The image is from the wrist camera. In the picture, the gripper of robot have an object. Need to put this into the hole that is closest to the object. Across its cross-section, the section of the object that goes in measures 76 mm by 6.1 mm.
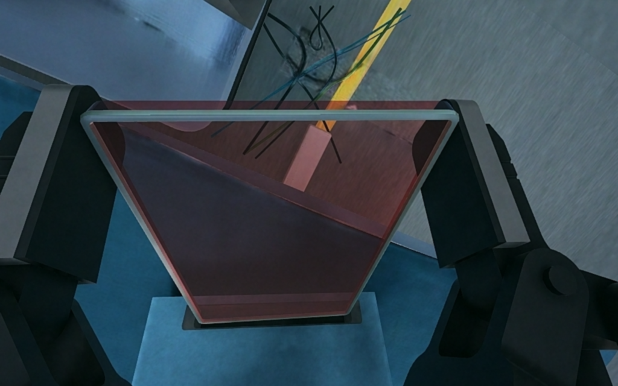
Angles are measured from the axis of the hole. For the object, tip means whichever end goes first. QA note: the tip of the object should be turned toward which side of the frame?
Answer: Left
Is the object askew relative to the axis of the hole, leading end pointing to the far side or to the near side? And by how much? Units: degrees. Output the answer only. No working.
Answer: Near side, 3.5°
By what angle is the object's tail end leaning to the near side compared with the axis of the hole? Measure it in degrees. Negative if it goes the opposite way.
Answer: -3.5
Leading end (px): (276, 314)
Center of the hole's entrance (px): (275, 314)
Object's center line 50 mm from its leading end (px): (277, 268)
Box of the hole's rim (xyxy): [193, 301, 352, 328]
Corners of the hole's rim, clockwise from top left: (196, 306), (349, 301), (352, 322), (193, 328)
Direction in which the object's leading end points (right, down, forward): [-0.09, 0.66, 0.75]
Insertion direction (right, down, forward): [-0.11, 0.61, 0.79]
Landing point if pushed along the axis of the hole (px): (276, 315)
